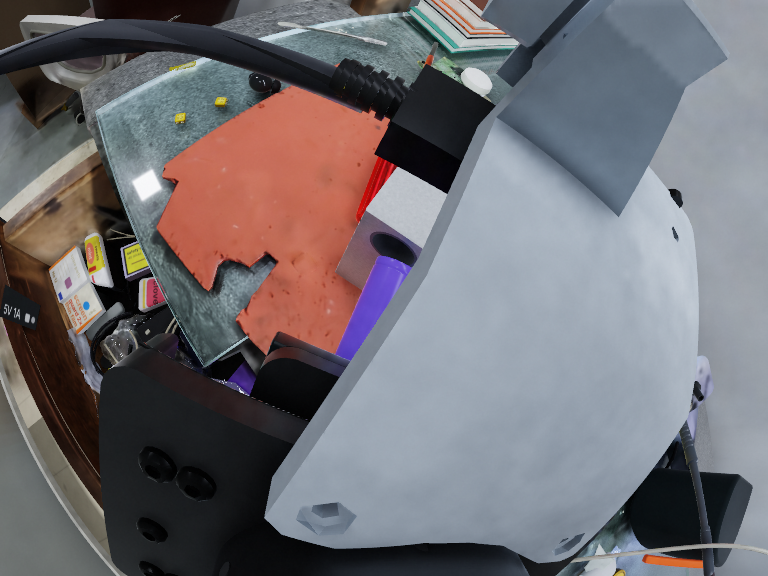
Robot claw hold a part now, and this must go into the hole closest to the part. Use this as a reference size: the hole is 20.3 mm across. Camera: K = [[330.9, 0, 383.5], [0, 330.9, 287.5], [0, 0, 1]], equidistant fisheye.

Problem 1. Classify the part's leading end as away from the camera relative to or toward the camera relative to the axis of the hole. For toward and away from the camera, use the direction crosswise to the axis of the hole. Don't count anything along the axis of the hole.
away
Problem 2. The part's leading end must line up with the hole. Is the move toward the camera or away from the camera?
toward
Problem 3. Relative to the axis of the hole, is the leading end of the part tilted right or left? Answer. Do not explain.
left
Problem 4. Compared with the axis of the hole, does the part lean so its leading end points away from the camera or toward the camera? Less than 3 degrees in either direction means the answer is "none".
toward
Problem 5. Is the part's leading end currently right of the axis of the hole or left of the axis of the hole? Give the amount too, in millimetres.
right, 5 mm
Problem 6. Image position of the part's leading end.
[397, 263]
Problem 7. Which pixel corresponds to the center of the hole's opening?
[393, 250]
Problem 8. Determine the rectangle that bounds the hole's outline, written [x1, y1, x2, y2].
[372, 233, 414, 265]
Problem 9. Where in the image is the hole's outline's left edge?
[372, 237]
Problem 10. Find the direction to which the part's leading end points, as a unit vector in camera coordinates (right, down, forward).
[0.39, -0.91, 0.15]
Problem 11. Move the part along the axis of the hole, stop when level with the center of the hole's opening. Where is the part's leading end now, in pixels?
[400, 258]
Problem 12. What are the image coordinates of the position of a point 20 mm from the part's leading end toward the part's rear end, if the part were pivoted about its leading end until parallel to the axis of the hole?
[374, 301]
